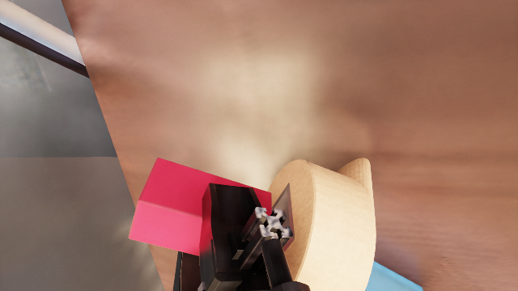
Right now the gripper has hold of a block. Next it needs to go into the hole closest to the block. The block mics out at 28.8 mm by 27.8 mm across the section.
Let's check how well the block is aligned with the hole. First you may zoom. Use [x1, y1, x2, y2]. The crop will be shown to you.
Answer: [70, 41, 320, 291]
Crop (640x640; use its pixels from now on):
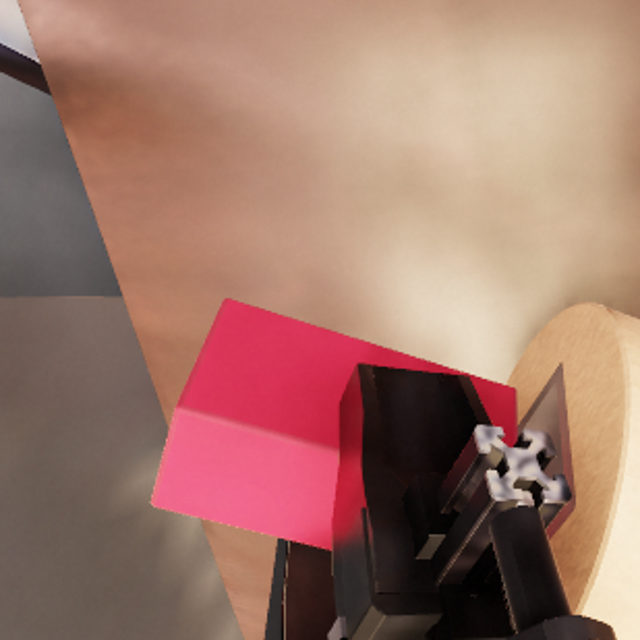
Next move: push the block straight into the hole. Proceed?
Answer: Not yet. Twist the block 2° counterclockwise, as seen from its rear end. Move the block 1.6 mm up in the image and 7.7 mm towards the camera. Then push it straight in.
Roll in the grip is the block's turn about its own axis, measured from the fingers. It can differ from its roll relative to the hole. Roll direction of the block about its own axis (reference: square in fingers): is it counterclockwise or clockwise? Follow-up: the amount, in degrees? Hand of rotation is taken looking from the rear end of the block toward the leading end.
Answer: 2° clockwise
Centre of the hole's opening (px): [524, 486]
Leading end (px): [489, 484]
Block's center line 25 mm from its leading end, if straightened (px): [372, 447]
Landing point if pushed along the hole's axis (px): [509, 490]
